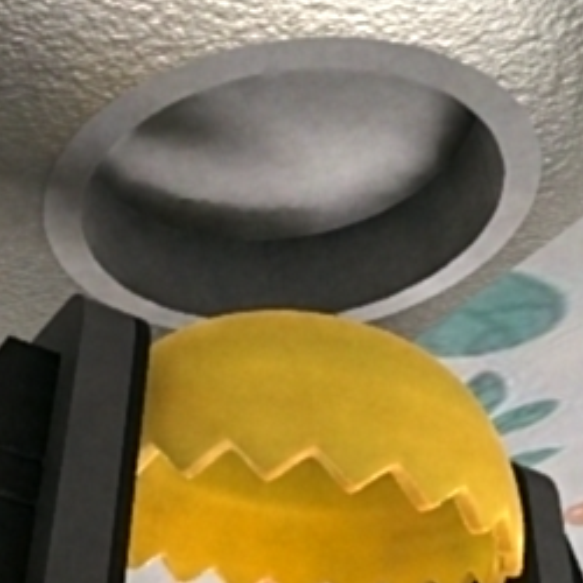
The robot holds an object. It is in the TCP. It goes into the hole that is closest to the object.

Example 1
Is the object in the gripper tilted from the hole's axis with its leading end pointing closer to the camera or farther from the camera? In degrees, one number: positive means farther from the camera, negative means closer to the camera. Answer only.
-1
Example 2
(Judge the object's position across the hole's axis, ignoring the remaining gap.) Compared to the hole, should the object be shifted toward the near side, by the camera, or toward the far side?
Toward the near side, 5 mm.
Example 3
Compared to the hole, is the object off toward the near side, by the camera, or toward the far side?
Toward the far side, 5 mm.
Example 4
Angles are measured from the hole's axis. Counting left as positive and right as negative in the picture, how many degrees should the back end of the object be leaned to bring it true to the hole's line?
-13°
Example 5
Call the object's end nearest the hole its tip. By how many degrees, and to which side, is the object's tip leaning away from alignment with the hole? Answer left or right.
13 degrees, right
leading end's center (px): (306, 362)
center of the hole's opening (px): (294, 216)
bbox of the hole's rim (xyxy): [80, 67, 504, 322]
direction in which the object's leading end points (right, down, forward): [0.12, -0.90, 0.43]
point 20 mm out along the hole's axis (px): (317, 374)
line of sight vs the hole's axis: 55°
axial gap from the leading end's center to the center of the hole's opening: 16 mm
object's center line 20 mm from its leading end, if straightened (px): (330, 536)
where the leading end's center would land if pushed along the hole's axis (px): (290, 243)
